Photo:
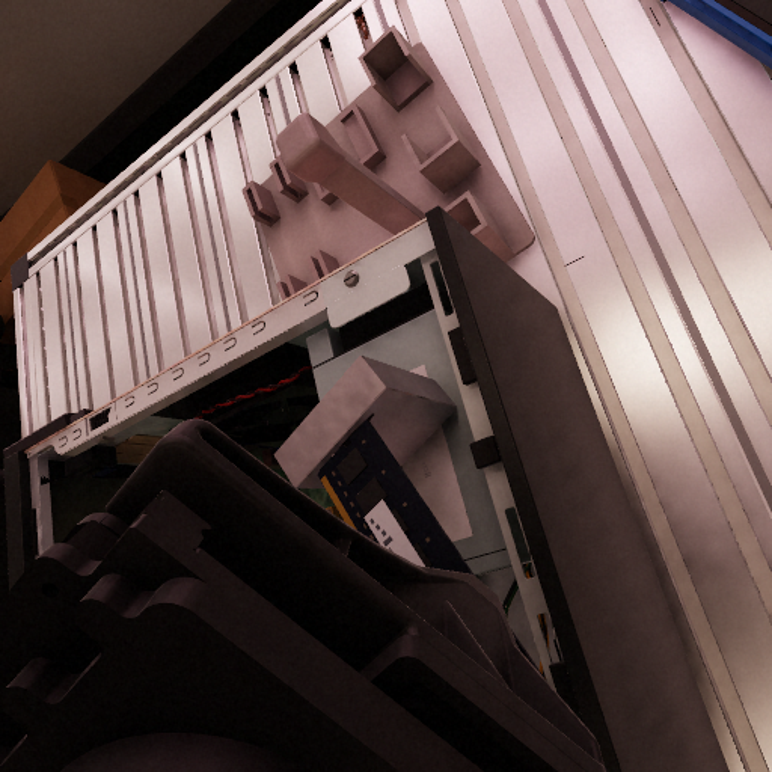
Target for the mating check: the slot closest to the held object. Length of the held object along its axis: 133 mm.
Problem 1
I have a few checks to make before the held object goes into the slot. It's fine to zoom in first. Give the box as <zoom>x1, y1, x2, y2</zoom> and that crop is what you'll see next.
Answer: <zoom>270, 380, 480, 590</zoom>
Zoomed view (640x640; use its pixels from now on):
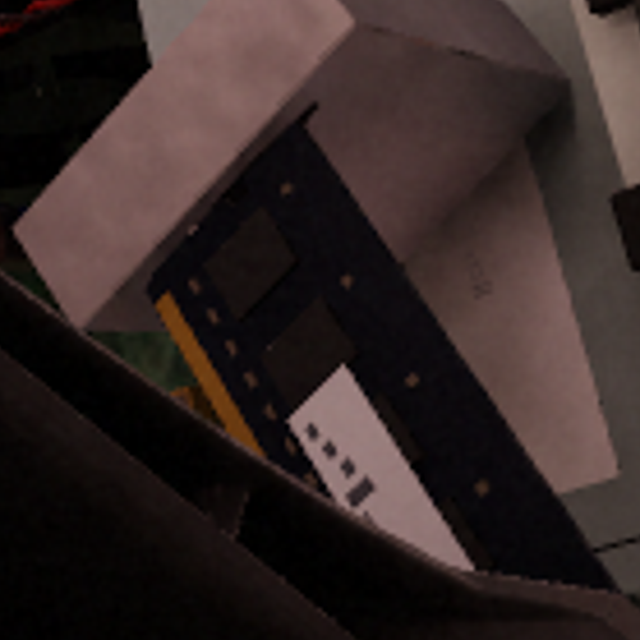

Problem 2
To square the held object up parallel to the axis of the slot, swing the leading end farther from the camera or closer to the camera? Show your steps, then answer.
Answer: If it were straight, the held object would be seen about 64° from end-on
It's seen about 60° from end-on
Its back end leans 64 - 60 = 4° closer to the camera, so its leading end points farther from the camera
Final answer: closer

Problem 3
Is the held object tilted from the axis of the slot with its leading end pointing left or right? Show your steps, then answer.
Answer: Leading end at (220, 204)
50 mm back along its center line: (433, 542)
If it were straight, that would be at (455, 536)
The difference has a component of 21.2 px left
At about 9.19 px/mm, that's 21.2 / 9.19 = 2.3 mm
Its back end leans asin(2.3 / 50) = 3° that way, so its leading end points right
Final answer: right

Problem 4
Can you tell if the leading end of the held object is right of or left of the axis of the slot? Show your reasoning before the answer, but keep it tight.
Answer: Leading end at (220, 204), slot at (237, 190)
Gap along the axis ≈ 1.4 mm
Pushed straight in, it lands at (215, 196)
Its miss has a component of 21.9 px left
Scale that way ≈ 8.12 px/mm
Offset = 21.9 / 8.12 = 2.7 mm
Final answer: left

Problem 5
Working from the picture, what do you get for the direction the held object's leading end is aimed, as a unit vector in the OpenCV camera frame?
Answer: [-0.50, -0.68, 0.53]
